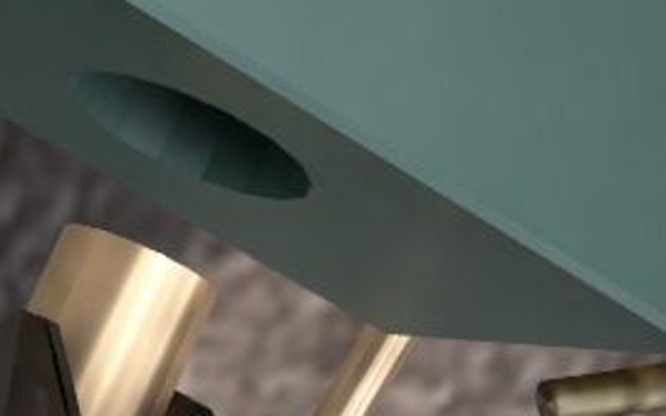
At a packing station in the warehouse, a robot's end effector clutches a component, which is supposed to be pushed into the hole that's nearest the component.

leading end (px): (140, 261)
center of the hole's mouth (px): (188, 138)
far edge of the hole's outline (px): (174, 168)
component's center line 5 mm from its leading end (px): (99, 351)
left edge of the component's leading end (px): (64, 226)
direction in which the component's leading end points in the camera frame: [0.42, -0.90, 0.15]
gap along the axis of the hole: 0.0075 m
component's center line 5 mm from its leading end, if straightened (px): (98, 351)
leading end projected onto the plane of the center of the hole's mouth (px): (201, 129)
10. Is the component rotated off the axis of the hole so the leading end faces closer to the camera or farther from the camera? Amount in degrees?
1° closer
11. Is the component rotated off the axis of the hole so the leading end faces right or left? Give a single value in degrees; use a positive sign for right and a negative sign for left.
-1
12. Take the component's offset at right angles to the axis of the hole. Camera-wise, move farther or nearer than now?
Farther
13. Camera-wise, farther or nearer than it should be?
Nearer
